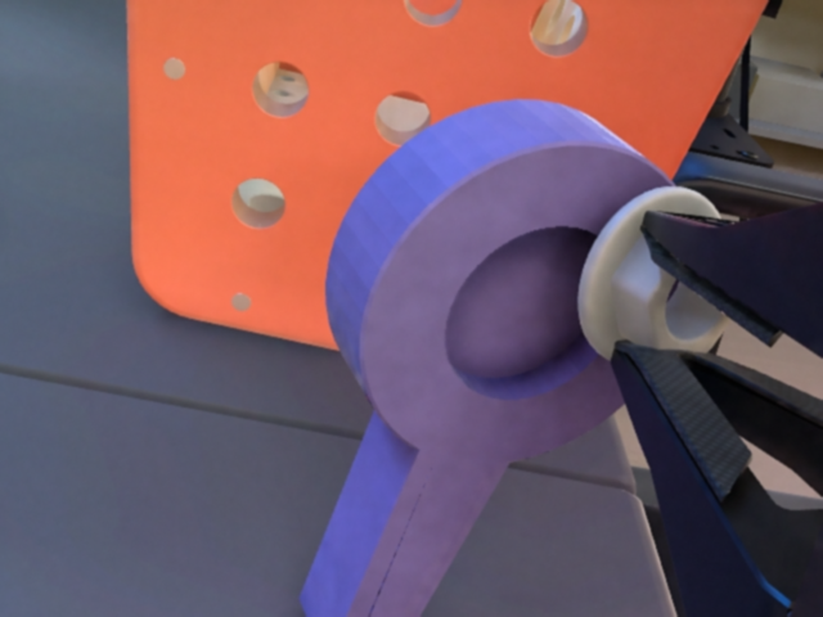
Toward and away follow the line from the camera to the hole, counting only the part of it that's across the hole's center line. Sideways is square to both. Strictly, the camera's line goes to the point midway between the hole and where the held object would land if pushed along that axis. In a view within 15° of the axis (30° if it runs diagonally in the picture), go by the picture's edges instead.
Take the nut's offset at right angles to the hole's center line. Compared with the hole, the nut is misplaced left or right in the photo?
Right
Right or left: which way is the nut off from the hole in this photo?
It's off to the right.
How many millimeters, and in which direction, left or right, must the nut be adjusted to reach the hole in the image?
19.3 mm, left
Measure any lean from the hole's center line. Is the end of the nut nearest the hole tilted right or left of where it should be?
left
